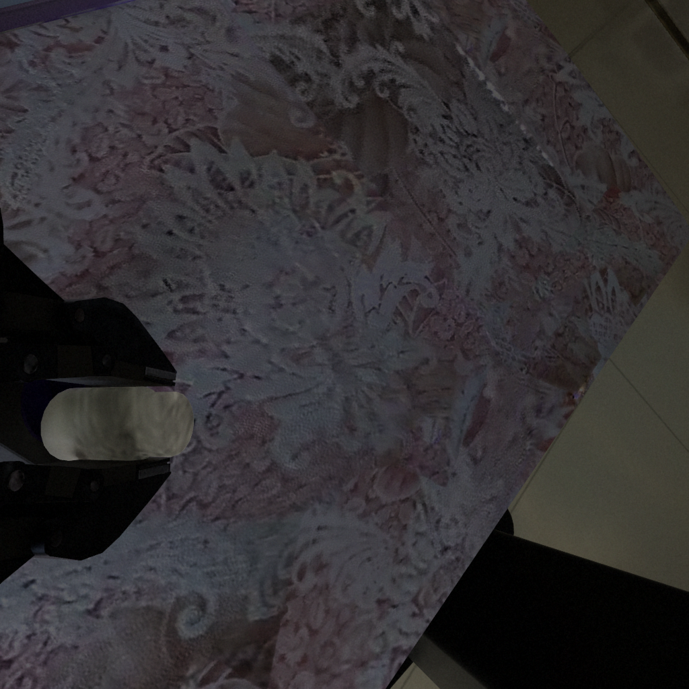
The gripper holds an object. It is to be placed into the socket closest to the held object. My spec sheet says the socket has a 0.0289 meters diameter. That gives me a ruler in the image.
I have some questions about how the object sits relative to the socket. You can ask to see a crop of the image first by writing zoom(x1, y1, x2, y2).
zoom(0, 310, 280, 590)
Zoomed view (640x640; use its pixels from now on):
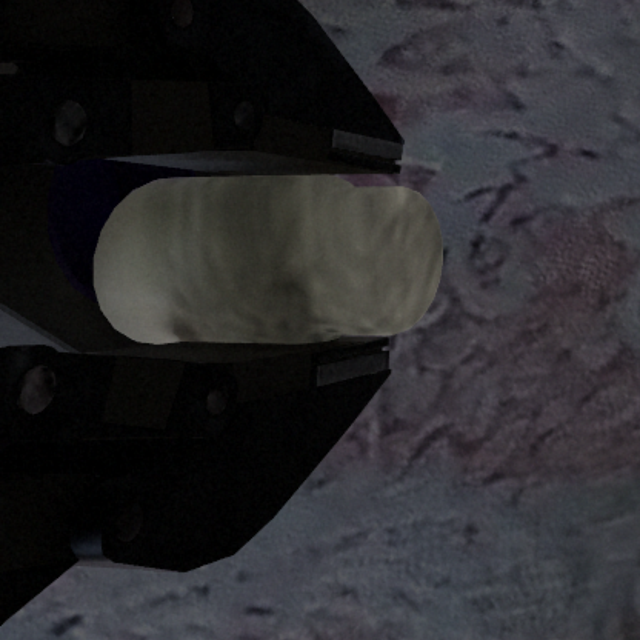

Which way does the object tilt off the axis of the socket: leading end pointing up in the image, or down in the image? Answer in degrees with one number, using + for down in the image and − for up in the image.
-1

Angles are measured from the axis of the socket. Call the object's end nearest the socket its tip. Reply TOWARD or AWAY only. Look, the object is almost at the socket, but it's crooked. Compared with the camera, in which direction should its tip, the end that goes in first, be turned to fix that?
TOWARD

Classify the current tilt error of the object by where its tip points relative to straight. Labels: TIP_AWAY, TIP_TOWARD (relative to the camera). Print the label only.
TIP_AWAY

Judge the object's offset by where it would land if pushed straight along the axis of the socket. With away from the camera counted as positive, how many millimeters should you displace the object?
-1.9 mm

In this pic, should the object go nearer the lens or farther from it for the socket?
Nearer

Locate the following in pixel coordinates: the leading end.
[158, 259]

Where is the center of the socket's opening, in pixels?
[129, 204]

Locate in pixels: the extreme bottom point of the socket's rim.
[125, 299]

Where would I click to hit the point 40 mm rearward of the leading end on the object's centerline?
[384, 259]

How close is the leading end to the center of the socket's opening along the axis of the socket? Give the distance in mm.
3.9 mm

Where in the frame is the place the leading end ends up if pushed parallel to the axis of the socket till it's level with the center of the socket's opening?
[136, 260]

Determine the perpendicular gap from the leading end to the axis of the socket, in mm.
9.0 mm
